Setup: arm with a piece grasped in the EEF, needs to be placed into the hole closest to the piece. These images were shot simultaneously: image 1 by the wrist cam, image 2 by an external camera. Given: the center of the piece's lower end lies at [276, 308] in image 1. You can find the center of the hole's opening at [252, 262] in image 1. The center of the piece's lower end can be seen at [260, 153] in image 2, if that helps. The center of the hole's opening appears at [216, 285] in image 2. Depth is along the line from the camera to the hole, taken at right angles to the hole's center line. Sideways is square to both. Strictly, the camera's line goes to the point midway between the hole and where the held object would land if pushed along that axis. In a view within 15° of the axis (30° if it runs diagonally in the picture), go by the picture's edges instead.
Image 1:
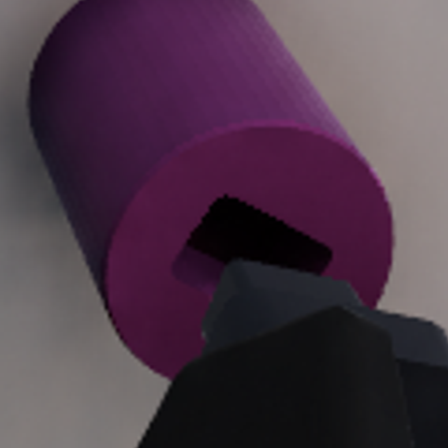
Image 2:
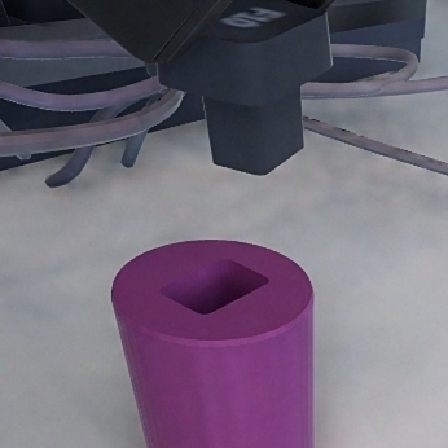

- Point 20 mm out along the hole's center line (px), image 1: [348, 435]
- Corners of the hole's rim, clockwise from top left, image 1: [220, 191], [338, 250], [282, 331], [164, 273]
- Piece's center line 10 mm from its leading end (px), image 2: [246, 35]
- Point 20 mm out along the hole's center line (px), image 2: [192, 80]
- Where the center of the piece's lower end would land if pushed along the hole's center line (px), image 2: [267, 278]
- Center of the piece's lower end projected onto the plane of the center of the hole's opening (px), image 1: [216, 200]
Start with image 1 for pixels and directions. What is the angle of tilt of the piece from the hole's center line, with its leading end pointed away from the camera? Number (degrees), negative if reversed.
-3.2
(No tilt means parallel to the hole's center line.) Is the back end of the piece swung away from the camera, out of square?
Yes
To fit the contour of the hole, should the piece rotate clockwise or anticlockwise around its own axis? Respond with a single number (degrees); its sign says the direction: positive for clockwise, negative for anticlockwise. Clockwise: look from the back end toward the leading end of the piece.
13.2
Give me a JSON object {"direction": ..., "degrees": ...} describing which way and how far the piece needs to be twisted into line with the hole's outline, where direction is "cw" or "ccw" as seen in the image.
{"direction": "cw", "degrees": 13.2}
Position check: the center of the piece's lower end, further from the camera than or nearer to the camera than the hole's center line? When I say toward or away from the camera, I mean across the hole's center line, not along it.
Nearer
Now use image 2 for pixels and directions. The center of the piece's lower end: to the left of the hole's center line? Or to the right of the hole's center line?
Right
